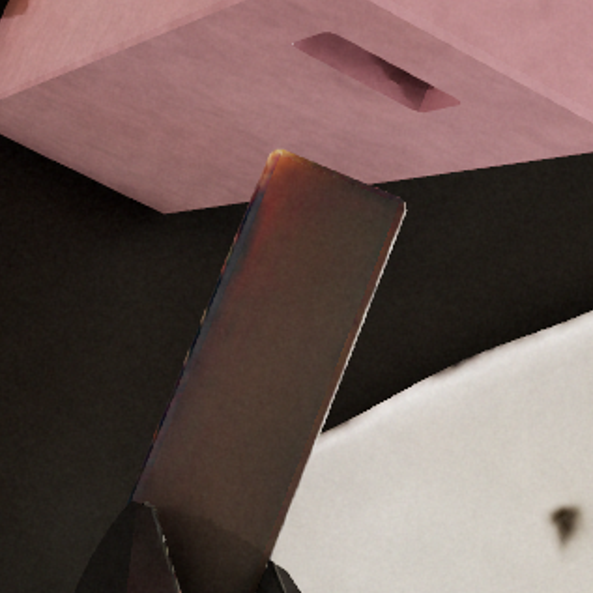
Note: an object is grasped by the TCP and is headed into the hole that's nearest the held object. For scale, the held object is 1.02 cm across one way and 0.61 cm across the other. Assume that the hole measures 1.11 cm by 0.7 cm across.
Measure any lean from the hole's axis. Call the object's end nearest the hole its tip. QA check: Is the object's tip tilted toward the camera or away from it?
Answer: The tip is tilted 6.6° away from the camera.
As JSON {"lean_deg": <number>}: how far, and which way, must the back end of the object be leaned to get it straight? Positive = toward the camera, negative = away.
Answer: {"lean_deg": -6.6}
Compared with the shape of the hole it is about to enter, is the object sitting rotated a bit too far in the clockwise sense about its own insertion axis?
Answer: No
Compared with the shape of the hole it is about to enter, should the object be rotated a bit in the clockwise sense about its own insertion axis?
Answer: Yes
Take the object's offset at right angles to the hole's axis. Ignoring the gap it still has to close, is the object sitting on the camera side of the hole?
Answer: No
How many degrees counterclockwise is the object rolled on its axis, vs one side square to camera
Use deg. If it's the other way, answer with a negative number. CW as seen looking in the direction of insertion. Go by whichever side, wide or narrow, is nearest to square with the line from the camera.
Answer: -2.7
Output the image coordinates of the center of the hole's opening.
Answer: (376, 73)
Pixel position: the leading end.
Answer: (336, 183)
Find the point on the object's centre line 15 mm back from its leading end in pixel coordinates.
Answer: (258, 376)
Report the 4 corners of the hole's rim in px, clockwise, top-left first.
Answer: (288, 44), (329, 30), (466, 103), (419, 113)
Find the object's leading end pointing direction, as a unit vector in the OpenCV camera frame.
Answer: [0.37, -0.90, 0.25]
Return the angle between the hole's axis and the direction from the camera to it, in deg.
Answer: 73.5
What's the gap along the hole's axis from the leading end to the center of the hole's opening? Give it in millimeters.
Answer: 7.5 mm
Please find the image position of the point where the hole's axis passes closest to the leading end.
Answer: (335, 171)
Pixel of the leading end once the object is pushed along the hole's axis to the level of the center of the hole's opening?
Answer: (375, 87)
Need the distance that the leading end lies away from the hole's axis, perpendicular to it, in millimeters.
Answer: 3.2
